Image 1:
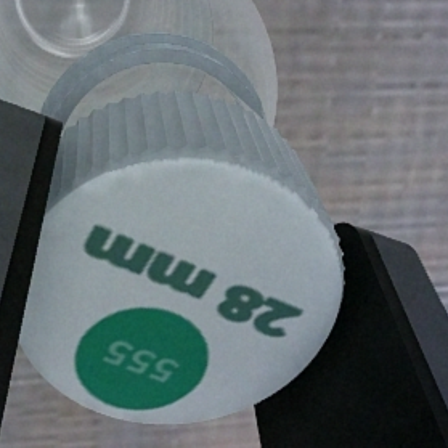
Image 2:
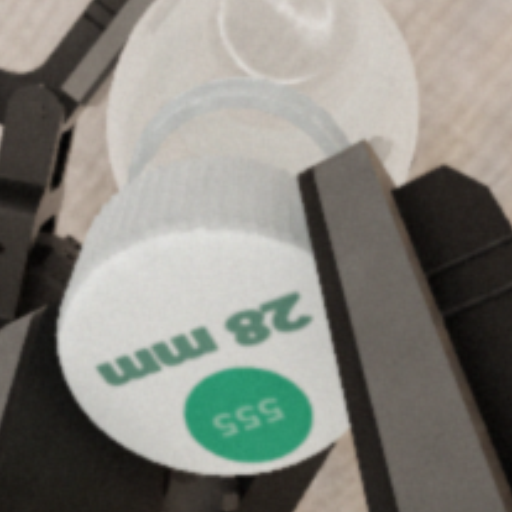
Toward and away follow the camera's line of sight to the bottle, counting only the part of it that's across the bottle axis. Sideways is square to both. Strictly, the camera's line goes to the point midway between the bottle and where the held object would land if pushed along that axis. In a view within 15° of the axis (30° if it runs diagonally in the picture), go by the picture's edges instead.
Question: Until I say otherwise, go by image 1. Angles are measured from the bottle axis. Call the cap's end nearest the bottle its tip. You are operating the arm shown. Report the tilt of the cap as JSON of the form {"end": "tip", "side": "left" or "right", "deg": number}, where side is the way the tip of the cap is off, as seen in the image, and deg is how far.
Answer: {"end": "tip", "side": "right", "deg": 8}
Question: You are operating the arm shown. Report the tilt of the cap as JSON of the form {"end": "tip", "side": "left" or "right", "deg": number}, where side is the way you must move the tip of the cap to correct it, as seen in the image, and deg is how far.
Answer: {"end": "tip", "side": "left", "deg": 8}
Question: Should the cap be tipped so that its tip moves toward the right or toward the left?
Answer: Its tip should move toward the left.
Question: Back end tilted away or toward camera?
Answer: away
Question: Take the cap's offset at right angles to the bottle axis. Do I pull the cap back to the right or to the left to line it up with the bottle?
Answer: right
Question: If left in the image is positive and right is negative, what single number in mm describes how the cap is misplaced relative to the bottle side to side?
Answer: +2.3 mm
